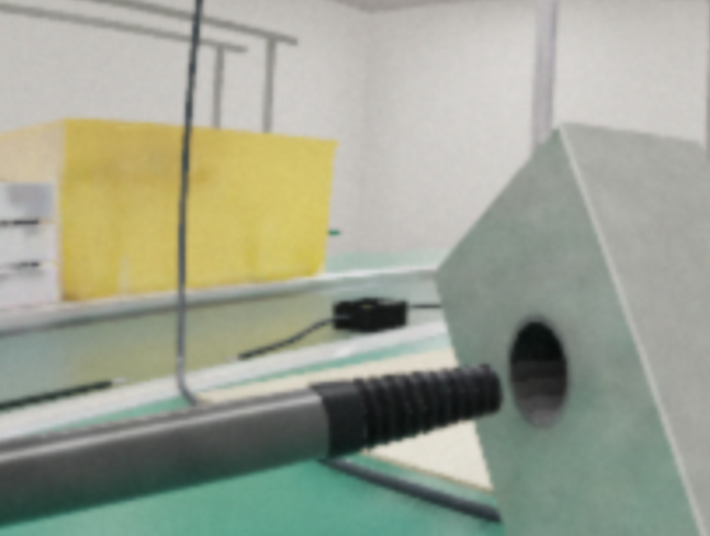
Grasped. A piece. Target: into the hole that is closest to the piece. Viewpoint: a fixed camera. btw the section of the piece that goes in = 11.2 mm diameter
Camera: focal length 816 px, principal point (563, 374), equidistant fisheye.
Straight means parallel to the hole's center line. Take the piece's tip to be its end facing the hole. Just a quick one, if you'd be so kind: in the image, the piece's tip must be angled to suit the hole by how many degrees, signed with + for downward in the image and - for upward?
+4°

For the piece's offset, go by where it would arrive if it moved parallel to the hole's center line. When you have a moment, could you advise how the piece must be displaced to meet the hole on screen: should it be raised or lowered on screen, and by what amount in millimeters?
Raised, 2.0 mm

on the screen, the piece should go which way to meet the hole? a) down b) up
b
